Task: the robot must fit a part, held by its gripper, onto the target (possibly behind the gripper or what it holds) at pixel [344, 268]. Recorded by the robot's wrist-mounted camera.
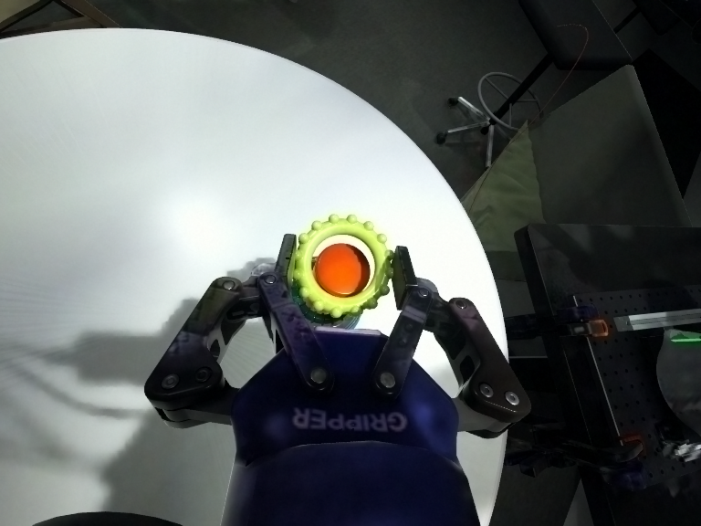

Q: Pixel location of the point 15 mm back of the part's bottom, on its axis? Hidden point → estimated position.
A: (344, 263)
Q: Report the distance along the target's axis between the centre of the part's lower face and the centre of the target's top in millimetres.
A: 7.7 mm
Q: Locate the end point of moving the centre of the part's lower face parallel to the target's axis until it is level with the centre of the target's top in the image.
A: (340, 270)
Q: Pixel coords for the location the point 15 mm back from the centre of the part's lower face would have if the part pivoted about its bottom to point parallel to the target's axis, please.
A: (347, 260)
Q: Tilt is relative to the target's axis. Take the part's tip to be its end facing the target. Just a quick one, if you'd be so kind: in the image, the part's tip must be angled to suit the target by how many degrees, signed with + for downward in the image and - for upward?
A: +9°
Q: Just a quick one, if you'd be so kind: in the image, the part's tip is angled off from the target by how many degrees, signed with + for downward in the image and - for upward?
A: -9°
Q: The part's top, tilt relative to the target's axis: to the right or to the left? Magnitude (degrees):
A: left, 6°
